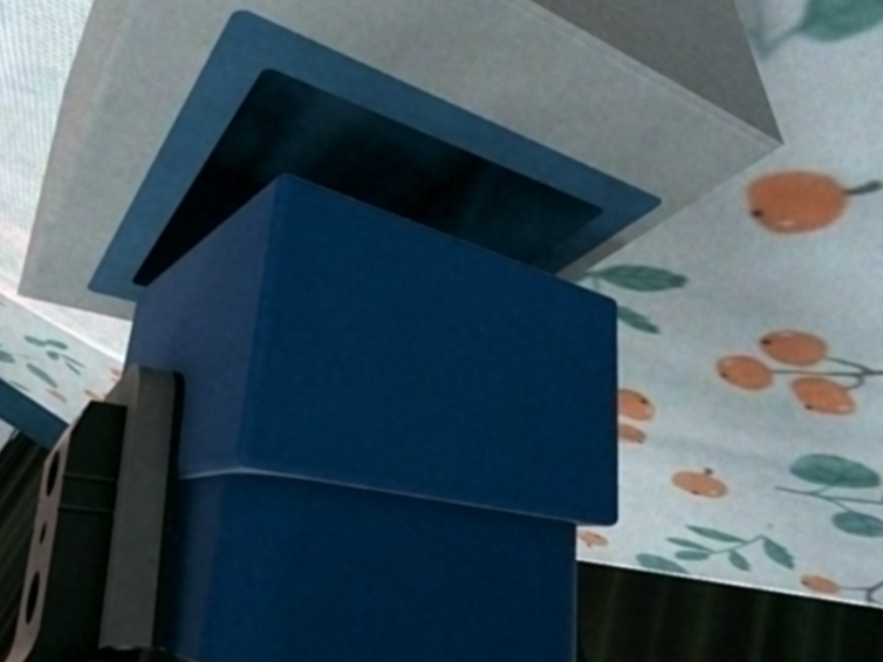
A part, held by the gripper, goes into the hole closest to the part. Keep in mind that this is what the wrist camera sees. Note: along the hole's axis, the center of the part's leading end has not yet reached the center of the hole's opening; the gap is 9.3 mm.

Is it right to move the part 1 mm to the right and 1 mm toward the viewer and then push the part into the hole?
No. That move goes the wrong way. Tilt the part's rear end 6 deg to the right and 10 deg toward the viewer, pivoting on its leading end. Roll it 2 deg anticlockwise, as seen from its rear end. Shift the part 1 mm to the left and 1 mm toward the viewer. Then push it straight in.

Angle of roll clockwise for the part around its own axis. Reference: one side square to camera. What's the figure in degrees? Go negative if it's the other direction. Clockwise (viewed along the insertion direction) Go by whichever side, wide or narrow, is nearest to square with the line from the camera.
30
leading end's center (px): (361, 294)
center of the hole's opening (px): (353, 249)
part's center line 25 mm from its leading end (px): (347, 432)
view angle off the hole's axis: 56 deg
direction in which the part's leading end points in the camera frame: [0.09, -0.95, 0.30]
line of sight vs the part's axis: 70 deg
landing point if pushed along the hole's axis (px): (360, 250)
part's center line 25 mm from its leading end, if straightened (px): (363, 425)
